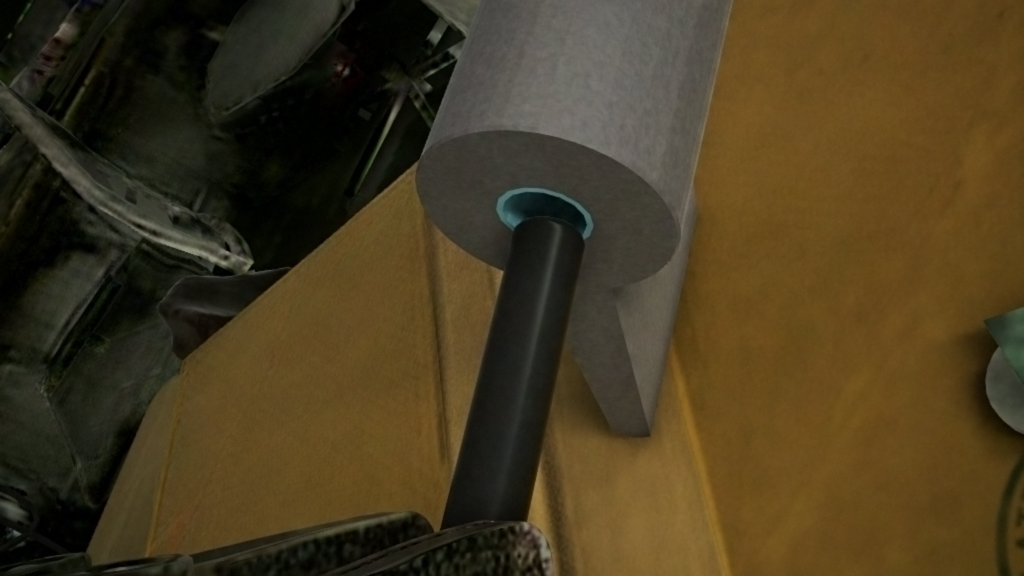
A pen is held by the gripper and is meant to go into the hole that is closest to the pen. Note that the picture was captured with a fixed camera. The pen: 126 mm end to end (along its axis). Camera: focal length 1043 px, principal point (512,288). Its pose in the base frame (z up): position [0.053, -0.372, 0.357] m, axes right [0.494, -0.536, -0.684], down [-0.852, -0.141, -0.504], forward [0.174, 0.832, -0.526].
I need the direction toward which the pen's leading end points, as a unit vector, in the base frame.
[0.93, 0.37, 0.07]
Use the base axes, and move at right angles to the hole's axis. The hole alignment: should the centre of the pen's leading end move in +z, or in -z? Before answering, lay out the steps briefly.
Move right ≈ -1.4 mm, along [0.23, -0.57, -0.79]
Move away from the camera ≈ -0.7 mm, along [-0.30, 0.73, -0.61]
z: -1.4 × -0.79 + -0.7 × -0.61 = 1.5 mm
Answer: +z
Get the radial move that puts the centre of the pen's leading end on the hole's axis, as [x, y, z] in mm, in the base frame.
[-0.1, 0.3, 1.6]
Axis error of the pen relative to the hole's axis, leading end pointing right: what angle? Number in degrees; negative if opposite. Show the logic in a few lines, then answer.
Leading end at (550,230)
30 mm back along its center line: (507,421)
If it were straight, that would be at (496,414)
The difference has a component of 12.2 px right
At about 7.5 px/mm, that's 12.2 / 7.5 = 1.6 mm
Its tail end leans asin(1.6 / 30) = 3° that way, so its leading end points left
Answer: -3
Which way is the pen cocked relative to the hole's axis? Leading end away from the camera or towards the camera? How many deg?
towards, 3 degrees
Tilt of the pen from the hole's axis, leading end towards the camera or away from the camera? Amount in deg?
towards, 3 degrees
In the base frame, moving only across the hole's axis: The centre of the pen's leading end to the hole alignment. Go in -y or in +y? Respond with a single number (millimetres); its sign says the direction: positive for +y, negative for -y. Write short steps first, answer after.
Move right ≈ -1.4 mm, along [0.23, -0.57, -0.79]
Move away from the camera ≈ -0.7 mm, along [-0.30, 0.73, -0.61]
y: -1.4 × -0.57 + -0.7 × 0.73 = 0.3 mm
Answer: 0.3
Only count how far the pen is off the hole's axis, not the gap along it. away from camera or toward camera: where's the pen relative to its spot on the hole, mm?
away from camera, 0.7 mm
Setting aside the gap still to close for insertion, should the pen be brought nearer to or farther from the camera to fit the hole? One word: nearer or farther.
nearer
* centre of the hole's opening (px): (544,217)
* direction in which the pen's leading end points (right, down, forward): [0.21, -0.88, 0.43]
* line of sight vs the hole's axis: 58 degrees
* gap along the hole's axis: 1.3 mm
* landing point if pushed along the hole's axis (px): (553,222)
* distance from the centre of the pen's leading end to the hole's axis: 1.6 mm
